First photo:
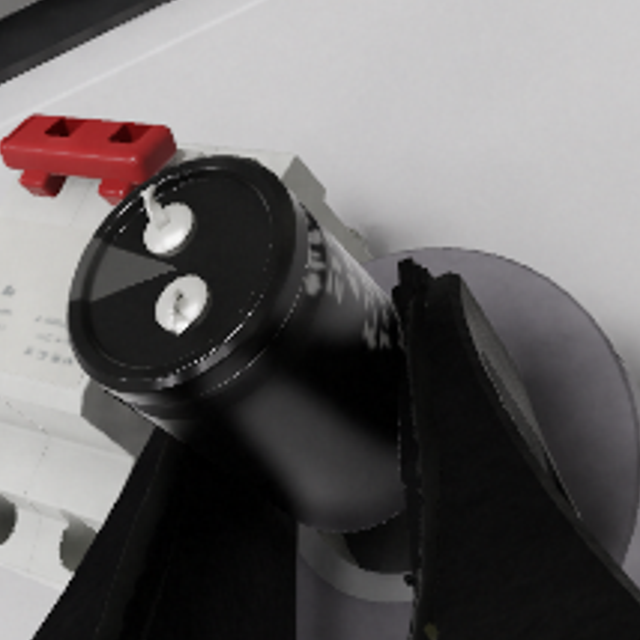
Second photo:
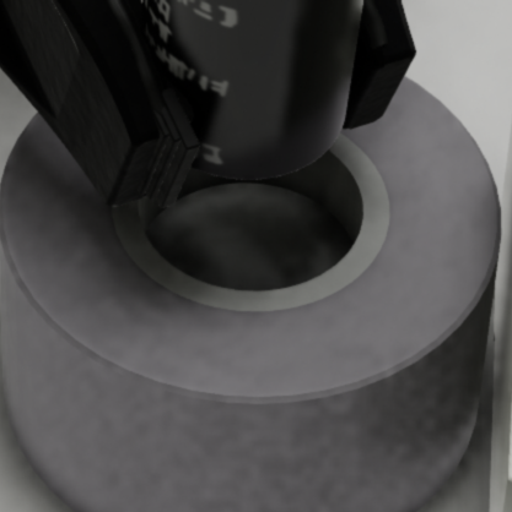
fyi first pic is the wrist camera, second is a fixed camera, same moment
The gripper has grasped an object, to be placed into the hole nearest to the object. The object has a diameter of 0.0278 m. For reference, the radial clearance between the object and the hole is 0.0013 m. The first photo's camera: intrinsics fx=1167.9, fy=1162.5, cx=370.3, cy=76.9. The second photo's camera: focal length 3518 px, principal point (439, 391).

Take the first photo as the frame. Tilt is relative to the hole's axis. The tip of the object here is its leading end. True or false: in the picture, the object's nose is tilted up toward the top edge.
False

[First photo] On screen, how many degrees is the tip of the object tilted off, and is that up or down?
2.4°, down

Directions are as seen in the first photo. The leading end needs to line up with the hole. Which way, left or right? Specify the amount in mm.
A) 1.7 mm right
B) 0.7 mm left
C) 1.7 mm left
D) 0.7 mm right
C

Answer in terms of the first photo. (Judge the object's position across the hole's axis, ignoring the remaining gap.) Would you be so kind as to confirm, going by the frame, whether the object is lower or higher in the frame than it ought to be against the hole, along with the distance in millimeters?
Lower, 1.7 mm

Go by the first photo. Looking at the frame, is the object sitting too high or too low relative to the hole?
Too low

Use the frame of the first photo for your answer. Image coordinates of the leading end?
(359, 426)

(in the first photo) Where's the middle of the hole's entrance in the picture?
(400, 460)

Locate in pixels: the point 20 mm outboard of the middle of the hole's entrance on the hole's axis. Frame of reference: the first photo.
(342, 410)

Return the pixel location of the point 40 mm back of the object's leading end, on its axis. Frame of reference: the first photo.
(194, 281)

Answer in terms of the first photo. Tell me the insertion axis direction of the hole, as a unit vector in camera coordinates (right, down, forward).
[0.39, 0.57, 0.72]

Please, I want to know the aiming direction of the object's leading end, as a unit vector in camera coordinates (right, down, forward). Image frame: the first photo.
[0.43, 0.59, 0.68]

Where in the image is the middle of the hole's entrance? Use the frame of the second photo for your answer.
(251, 206)

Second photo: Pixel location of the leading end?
(239, 106)

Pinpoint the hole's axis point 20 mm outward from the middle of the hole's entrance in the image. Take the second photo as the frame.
(256, 103)

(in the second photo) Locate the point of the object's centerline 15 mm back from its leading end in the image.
(249, 27)

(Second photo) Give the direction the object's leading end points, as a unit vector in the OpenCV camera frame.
[-0.13, 0.61, 0.78]

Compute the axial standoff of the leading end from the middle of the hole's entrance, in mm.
18.2 mm

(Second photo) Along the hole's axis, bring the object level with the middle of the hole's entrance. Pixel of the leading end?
(235, 199)

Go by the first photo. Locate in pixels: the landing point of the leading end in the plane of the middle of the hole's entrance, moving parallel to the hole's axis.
(412, 471)

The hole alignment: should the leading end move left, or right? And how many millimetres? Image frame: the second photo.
Right, 2.1 mm

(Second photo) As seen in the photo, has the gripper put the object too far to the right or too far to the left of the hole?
It has put it too far to the left.
